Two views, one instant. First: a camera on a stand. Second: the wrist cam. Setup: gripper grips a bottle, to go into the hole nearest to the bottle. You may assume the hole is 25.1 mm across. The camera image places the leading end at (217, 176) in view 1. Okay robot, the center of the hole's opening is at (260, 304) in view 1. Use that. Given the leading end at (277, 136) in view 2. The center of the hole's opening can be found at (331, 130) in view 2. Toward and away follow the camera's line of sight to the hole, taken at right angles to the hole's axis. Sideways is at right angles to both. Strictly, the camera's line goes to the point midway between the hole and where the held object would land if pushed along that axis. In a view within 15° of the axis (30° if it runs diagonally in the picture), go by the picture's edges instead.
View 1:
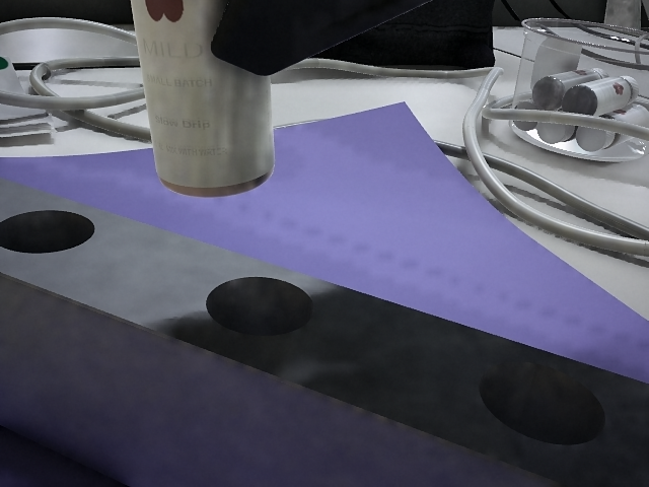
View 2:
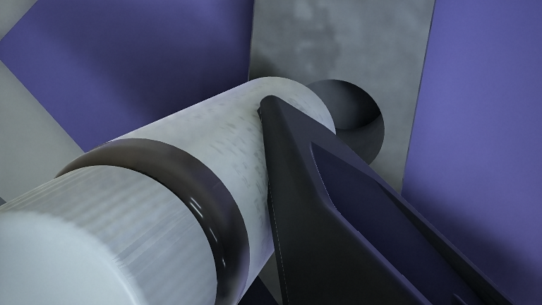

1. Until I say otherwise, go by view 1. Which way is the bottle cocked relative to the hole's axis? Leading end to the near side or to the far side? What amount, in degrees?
Far side, 1°
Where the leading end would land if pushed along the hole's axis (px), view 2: (303, 93)
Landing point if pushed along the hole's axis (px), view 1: (212, 309)
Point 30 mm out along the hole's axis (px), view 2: (314, 176)
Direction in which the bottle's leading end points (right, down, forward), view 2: [0.26, -0.23, 0.94]
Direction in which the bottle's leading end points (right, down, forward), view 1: [0.02, 0.88, 0.48]
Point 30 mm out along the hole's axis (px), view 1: (269, 185)
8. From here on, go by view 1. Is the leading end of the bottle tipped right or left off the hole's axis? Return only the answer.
Right
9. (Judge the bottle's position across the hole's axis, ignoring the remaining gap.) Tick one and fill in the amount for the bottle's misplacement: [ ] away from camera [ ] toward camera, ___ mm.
Toward camera, 3.1 mm
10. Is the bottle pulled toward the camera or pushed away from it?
pulled
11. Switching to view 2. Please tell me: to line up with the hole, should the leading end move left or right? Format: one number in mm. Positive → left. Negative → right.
-9.9
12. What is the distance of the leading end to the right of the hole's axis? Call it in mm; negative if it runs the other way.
-9.9
